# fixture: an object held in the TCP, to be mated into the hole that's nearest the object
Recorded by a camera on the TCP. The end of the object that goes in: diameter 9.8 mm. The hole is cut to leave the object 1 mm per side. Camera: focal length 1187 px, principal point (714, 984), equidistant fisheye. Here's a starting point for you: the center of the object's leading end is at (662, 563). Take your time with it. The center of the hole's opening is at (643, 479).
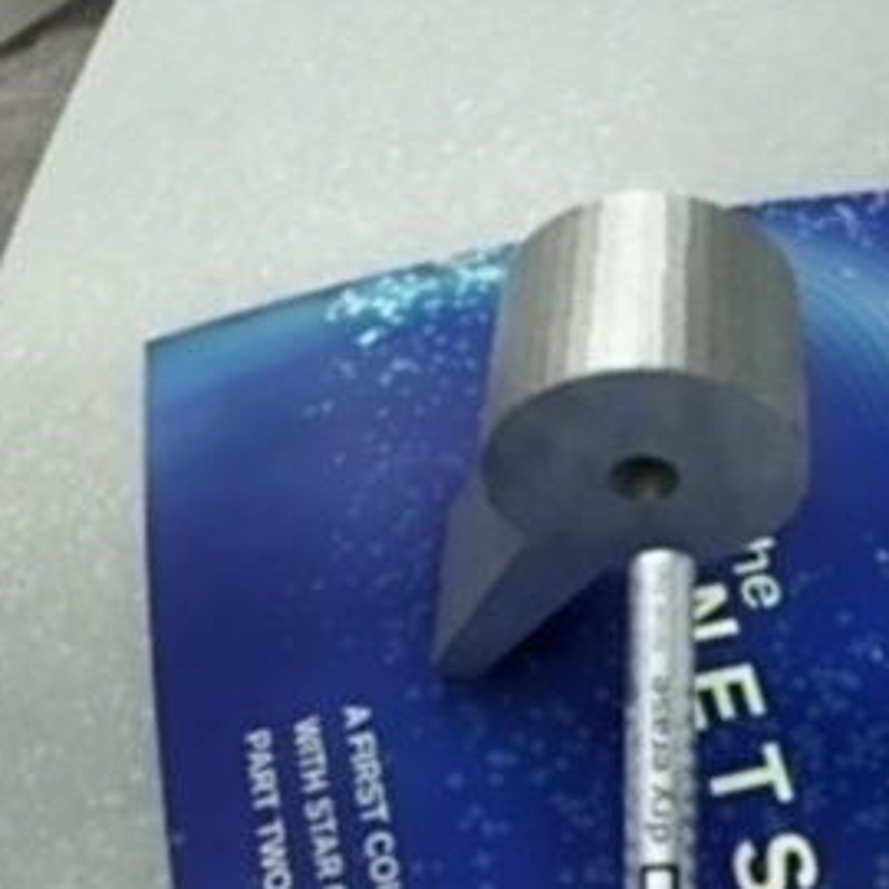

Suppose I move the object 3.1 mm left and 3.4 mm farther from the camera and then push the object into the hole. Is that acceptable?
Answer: No. Tilt the object's back end 8° closer to the camera, pivoting on its leading end. Then make that move, and push it straight in.
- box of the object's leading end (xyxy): [629, 548, 695, 577]
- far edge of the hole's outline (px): (643, 501)
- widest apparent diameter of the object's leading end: 66 px
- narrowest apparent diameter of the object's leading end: 29 px
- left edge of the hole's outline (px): (606, 478)
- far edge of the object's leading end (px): (661, 577)
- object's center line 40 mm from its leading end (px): (661, 822)
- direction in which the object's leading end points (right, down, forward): [-0.01, -0.99, 0.11]
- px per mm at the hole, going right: 6.3
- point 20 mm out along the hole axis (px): (640, 581)
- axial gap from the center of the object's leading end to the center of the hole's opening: 18.8 mm
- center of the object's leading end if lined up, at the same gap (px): (640, 575)
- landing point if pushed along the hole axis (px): (664, 466)
